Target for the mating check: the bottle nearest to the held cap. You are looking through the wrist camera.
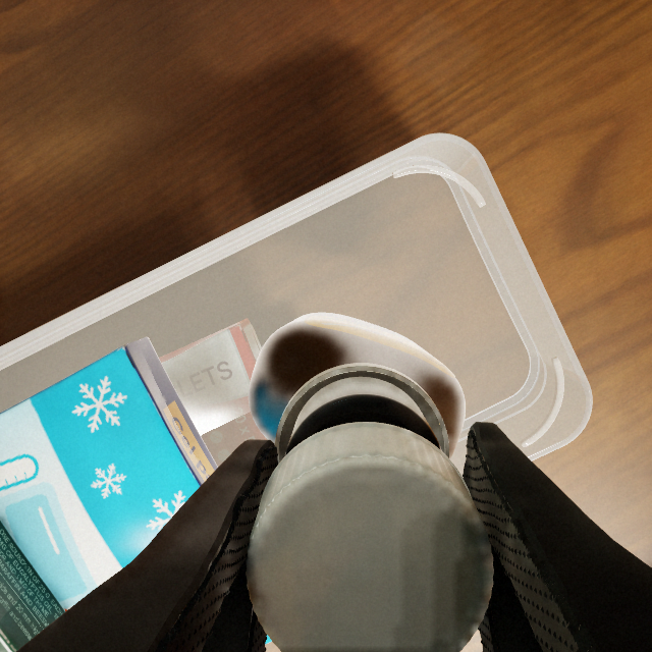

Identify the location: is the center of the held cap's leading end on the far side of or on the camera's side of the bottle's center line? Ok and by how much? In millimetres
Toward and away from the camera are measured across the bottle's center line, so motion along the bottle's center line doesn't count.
Far side, 5 mm

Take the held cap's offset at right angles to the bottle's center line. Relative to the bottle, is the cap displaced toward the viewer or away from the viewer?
Away from the viewer

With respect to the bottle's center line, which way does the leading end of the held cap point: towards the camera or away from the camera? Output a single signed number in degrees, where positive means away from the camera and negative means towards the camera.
-3

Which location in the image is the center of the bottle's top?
(364, 474)

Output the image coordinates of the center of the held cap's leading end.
(365, 527)

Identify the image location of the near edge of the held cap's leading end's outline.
(355, 421)

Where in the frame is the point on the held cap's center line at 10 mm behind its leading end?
(368, 561)

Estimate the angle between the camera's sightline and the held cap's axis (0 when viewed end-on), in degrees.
24 deg

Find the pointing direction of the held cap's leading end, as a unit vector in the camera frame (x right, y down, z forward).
[0.03, -0.12, 0.99]

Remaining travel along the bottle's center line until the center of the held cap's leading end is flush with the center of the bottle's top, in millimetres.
7 mm

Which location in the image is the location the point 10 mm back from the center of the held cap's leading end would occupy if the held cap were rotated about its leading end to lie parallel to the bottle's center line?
(368, 558)

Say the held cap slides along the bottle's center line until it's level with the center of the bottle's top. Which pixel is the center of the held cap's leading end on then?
(364, 508)

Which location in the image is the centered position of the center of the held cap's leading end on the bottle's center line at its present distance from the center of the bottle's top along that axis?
(365, 490)
